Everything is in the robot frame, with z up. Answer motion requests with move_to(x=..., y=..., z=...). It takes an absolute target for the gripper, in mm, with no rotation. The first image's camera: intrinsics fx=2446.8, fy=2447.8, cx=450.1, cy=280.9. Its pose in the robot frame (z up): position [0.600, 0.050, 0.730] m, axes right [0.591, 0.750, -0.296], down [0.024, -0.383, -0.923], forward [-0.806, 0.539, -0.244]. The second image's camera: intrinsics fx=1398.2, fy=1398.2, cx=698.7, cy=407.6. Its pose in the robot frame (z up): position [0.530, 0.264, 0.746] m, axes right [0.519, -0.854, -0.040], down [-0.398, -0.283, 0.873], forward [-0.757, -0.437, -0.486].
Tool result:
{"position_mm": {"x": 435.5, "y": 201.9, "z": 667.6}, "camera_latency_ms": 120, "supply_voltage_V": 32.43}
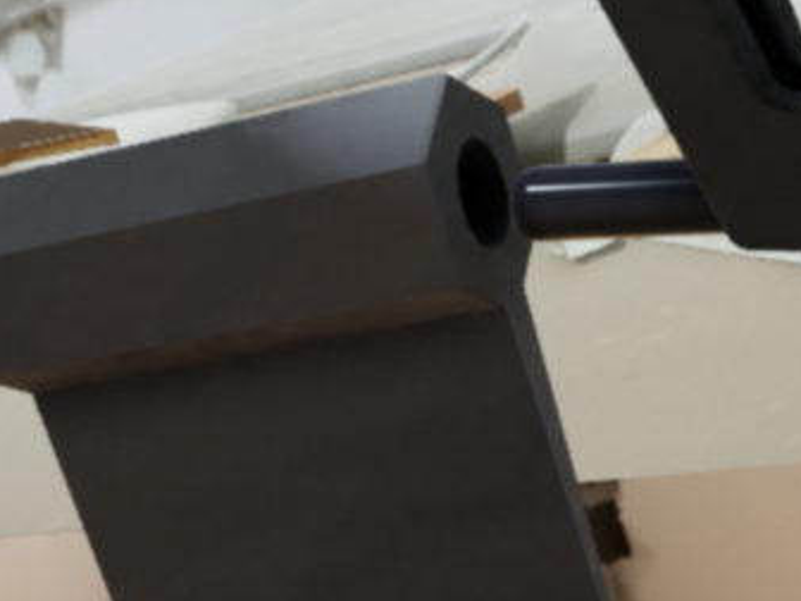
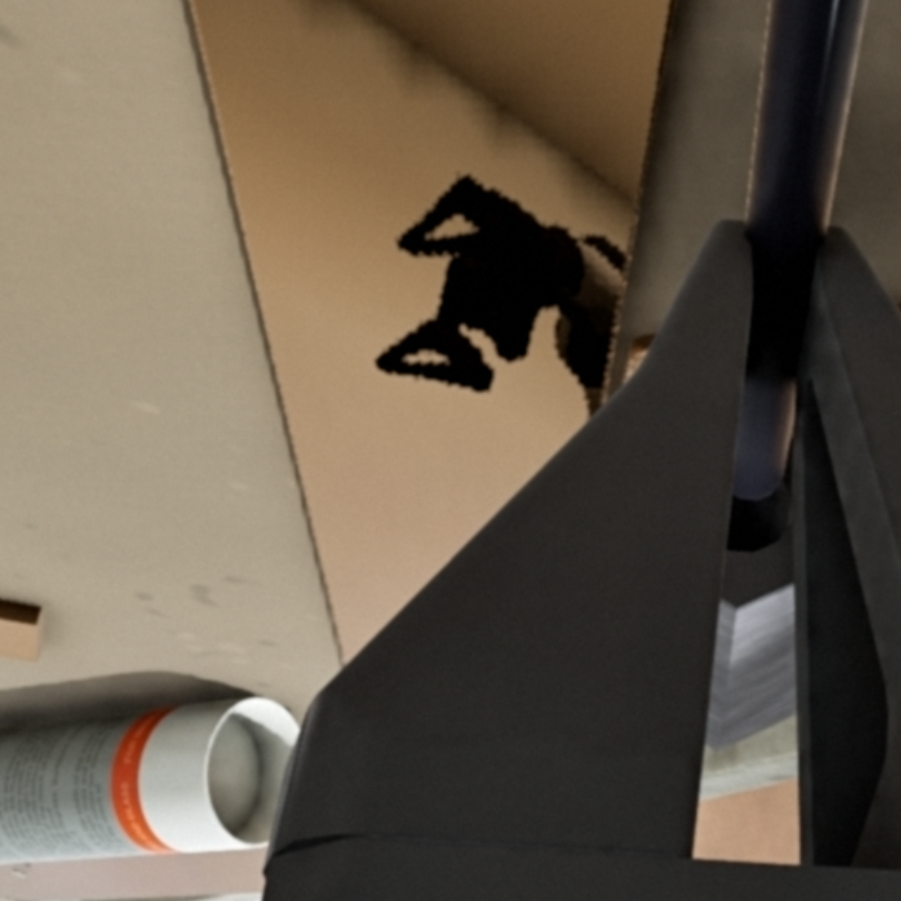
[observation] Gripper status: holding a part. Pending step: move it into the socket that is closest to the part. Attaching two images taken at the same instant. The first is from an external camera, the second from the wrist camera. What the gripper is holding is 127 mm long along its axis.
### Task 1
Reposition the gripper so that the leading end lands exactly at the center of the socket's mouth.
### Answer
move_to(x=432.1, y=200.5, z=669.4)
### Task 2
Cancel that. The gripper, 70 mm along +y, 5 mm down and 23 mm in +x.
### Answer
move_to(x=458.5, y=271.9, z=662.6)
